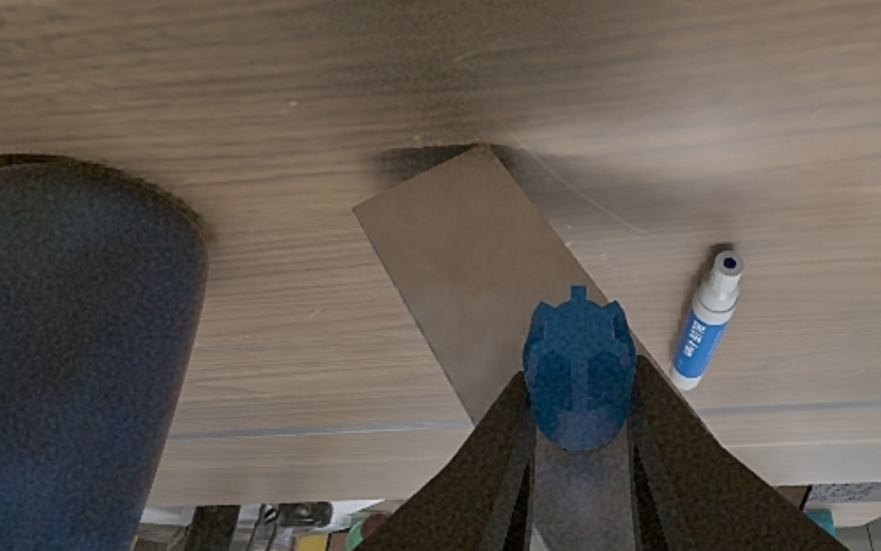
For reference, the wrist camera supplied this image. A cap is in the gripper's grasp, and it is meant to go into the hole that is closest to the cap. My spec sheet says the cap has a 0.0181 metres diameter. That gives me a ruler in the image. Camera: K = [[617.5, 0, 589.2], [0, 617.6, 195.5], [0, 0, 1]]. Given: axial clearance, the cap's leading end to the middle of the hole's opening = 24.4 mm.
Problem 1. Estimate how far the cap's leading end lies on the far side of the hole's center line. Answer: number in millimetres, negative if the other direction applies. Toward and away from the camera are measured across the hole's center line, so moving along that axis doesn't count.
-6.2
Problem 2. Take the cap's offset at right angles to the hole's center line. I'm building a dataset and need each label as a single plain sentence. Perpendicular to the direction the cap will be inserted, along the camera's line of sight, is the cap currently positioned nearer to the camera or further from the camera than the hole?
It is positioned nearer to the camera.
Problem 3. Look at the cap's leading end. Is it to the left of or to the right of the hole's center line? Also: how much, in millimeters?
0.2 mm left
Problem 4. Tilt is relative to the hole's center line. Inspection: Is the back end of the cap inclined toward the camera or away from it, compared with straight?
The back end is inclined 4° away from the camera.
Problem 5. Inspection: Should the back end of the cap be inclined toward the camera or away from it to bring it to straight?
The back end should be inclined 4° toward the camera.
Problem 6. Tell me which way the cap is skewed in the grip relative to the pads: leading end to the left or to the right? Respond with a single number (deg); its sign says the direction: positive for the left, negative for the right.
0
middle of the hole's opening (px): (581, 407)
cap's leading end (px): (580, 401)
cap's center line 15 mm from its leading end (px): (579, 366)
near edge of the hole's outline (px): (581, 453)
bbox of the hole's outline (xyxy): [537, 364, 625, 453]
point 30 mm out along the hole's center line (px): (581, 357)
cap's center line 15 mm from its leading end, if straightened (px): (580, 373)
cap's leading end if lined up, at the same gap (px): (581, 368)
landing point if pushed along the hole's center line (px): (580, 436)
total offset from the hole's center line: 6.2 mm
